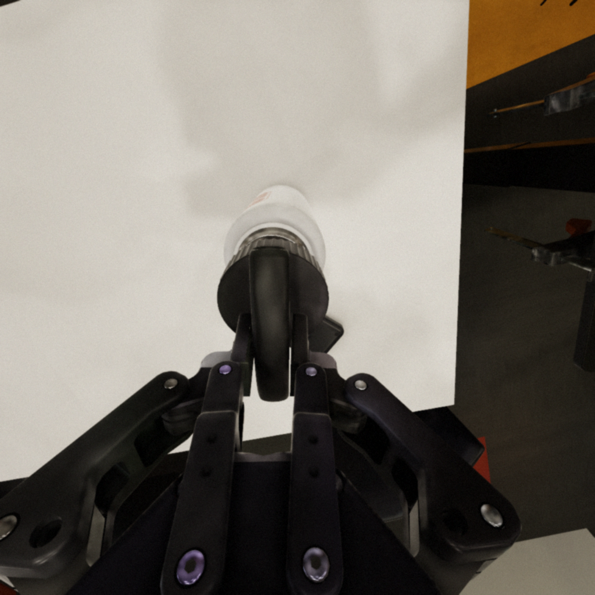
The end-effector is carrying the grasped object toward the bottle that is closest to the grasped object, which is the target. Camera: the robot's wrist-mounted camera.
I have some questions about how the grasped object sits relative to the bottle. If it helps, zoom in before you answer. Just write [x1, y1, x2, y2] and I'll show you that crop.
[160, 190, 380, 410]
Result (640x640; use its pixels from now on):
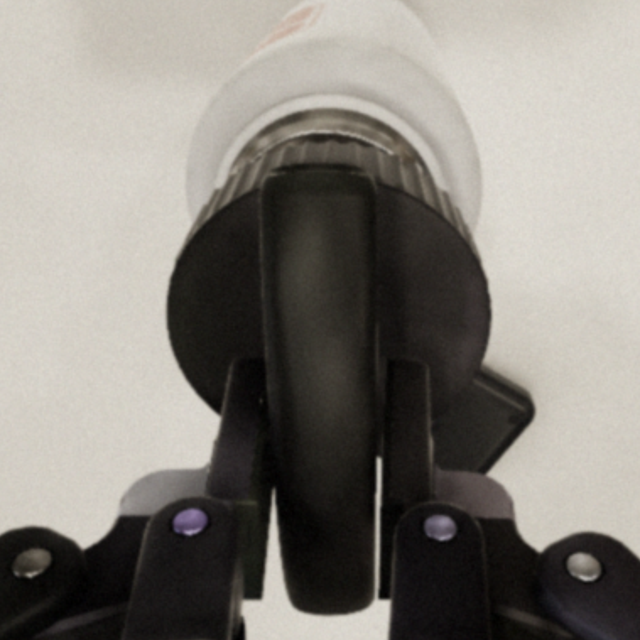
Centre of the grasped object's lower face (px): [333, 279]
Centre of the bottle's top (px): [327, 236]
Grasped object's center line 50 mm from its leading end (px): [327, 409]
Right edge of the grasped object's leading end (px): [473, 297]
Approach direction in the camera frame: [-0.02, -0.44, 0.90]
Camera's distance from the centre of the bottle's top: 21.6 cm
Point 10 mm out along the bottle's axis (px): [325, 250]
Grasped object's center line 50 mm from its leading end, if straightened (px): [319, 392]
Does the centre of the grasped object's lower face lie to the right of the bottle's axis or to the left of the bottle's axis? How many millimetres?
Right, 2.8 mm
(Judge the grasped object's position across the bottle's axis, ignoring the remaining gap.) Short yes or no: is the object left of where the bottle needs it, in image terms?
No
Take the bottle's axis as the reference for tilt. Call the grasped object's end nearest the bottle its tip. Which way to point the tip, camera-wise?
Away from the camera.
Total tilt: 5°
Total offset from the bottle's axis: 2.8 mm
